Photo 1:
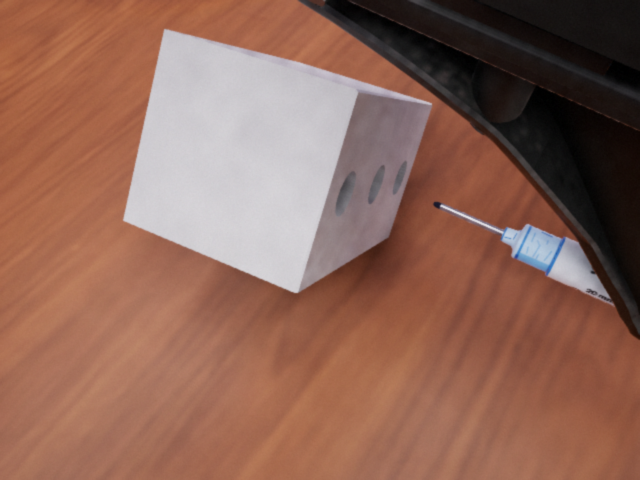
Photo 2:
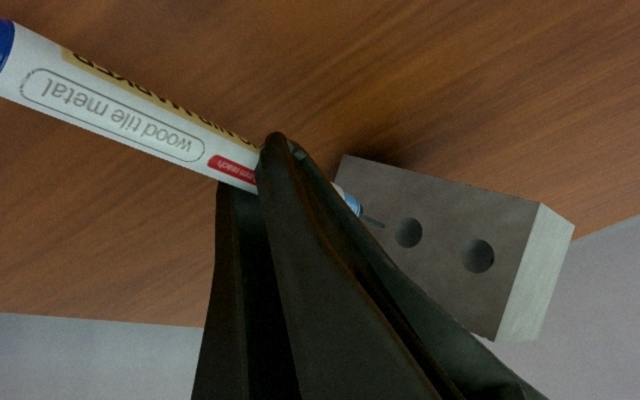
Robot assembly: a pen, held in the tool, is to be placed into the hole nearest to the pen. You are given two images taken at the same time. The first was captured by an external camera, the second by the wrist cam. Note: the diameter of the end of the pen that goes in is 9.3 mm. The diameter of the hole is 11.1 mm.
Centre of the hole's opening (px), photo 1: x=376, y=184
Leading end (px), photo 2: x=384, y=226
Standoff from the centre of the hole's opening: 16.0 mm
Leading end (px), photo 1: x=433, y=203
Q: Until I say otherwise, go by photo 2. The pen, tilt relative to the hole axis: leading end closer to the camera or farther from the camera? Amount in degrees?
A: 1° farther
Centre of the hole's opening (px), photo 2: x=408, y=232
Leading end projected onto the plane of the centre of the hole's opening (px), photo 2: x=406, y=233
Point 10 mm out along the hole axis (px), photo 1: x=411, y=197
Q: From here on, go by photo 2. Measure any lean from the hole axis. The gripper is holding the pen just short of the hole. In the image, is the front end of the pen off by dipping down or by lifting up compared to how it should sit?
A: down
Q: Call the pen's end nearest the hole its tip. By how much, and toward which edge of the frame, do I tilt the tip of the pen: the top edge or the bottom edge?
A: 4° toward the top edge
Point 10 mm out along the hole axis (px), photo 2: x=394, y=228
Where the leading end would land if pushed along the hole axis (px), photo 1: x=377, y=183
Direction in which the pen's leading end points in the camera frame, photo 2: [0.57, 0.25, 0.78]
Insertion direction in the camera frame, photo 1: [-0.89, -0.35, 0.28]
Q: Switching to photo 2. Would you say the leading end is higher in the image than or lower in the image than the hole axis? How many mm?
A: 0.4 mm lower
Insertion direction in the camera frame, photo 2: [0.61, 0.19, 0.77]
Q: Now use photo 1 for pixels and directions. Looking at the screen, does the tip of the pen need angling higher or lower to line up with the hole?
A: Lower
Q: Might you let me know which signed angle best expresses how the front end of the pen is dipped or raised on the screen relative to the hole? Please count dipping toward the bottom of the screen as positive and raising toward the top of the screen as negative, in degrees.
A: -4°
